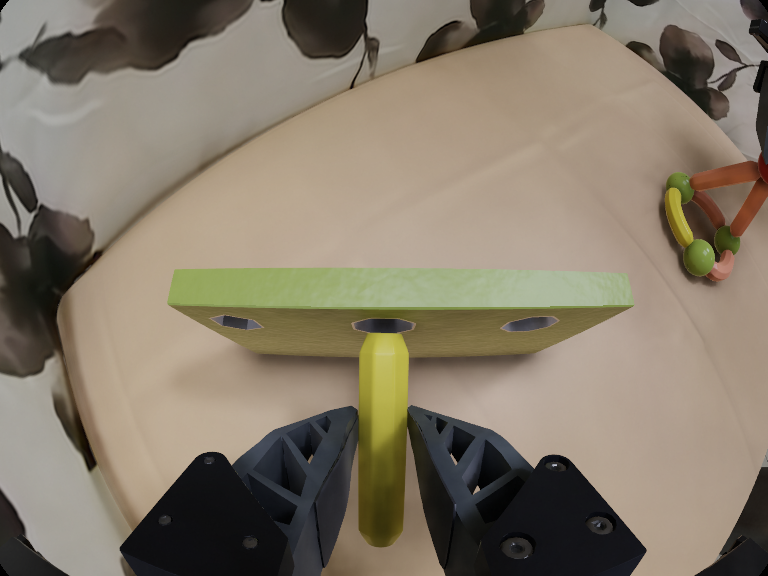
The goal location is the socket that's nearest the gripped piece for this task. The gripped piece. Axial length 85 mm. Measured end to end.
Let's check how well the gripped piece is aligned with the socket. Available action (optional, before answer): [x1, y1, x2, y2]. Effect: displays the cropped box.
[260, 300, 510, 550]
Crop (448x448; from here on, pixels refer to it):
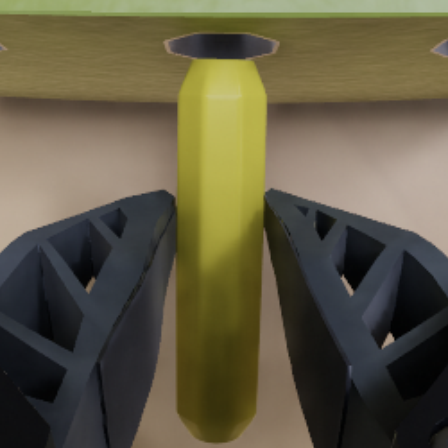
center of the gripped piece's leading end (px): (223, 59)
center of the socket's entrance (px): (221, 47)
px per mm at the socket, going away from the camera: 1.2
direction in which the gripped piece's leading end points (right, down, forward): [0.02, -0.99, 0.16]
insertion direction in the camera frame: [0.00, -0.93, 0.36]
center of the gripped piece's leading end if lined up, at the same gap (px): (221, 61)
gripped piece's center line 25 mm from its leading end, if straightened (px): (222, 184)
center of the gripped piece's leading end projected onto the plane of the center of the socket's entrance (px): (223, 44)

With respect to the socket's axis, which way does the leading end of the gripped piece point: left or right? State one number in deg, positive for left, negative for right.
-1

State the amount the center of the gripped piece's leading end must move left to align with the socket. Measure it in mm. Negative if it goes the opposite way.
0

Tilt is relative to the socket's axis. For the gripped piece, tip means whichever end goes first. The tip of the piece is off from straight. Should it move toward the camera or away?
away

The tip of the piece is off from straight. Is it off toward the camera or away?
toward
